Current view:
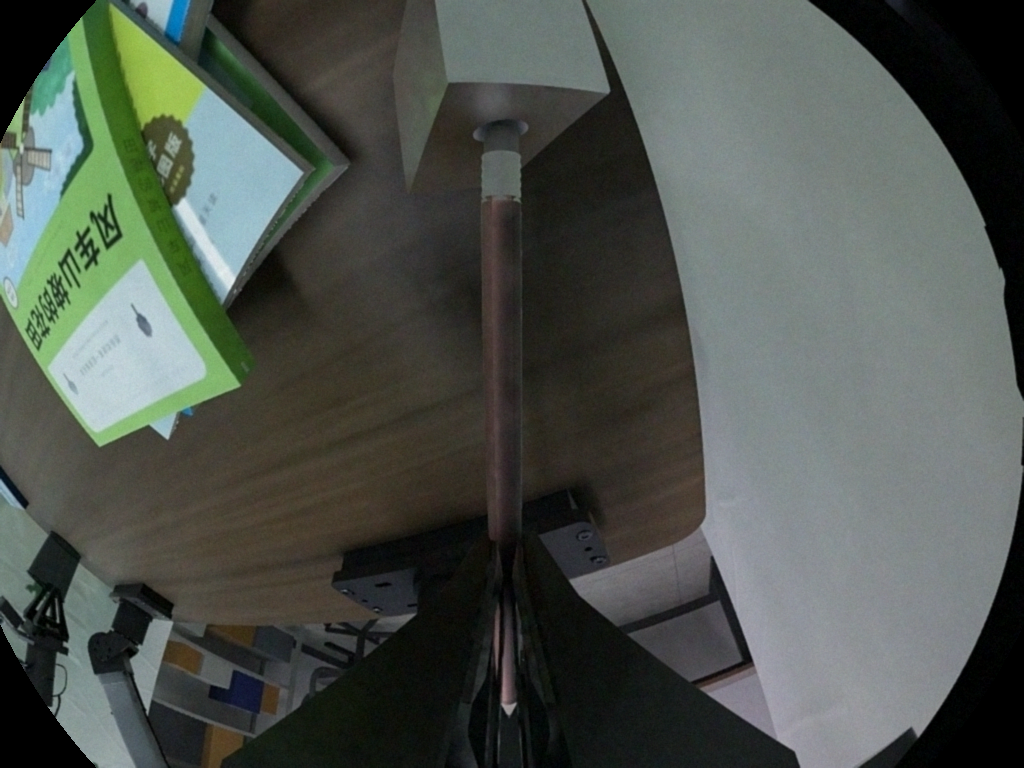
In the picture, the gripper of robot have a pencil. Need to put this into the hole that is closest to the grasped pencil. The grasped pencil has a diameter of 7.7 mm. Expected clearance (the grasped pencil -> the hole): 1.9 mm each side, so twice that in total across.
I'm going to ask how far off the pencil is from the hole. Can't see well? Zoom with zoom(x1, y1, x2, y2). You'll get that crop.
zoom(410, 40, 590, 220)
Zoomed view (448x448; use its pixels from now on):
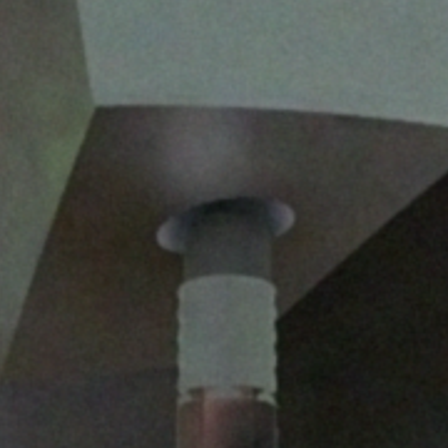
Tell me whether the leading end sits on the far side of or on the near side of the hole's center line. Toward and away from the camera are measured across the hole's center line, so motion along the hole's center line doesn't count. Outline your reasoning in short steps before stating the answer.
Leading end at (226, 224), hole at (225, 227)
Gap along the axis ≈ 0.7 mm
Pushed straight in, it lands at (225, 216)
Its miss has a component of 10.4 px to the near side
Scale that way ≈ 4.8 px/mm
Offset = 10.4 / 4.8 = 2.2 mm
Final answer: Near side
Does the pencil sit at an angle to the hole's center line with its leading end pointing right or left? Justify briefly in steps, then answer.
Leading end at (226, 224)
10 mm back along its center line: (226, 336)
If it were straight, that would be at (246, 334)
The difference has a component of 20.2 px left
At about 12.77 px/mm, that's 20.2 / 12.77 = 1.6 mm
Its rear end leans asin(1.6 / 10) = 9° that way, so its leading end points right
Final answer: Right
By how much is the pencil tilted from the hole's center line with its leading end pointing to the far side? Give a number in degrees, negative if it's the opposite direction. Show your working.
If it were straight, the pencil would be seen about 65° from end-on
It's seen about 67° from end-on
Its rear end leans 67 - 65 = 2° to the far side, so its leading end points to the near side
Final answer: -2
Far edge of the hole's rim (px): (230, 252)
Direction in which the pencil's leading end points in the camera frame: [-0.01, -0.97, -0.24]
